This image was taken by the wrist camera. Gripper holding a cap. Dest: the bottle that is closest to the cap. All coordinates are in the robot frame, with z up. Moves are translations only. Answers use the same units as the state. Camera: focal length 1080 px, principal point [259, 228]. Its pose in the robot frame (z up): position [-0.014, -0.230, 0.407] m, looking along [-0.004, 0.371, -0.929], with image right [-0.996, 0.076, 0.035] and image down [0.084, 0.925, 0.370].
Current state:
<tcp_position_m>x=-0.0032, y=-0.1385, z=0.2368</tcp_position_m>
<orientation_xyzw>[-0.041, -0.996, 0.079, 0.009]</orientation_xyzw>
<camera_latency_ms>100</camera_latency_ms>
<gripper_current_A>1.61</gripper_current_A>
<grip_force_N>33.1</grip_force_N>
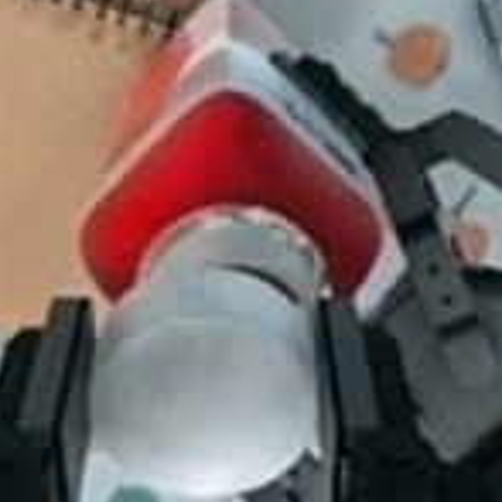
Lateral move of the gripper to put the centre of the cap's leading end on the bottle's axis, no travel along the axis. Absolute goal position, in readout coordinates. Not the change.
x=-0.0084, y=-0.1385, z=0.2368

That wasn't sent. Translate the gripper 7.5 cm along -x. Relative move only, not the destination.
x=-0.0750, y=0.0000, z=0.0000
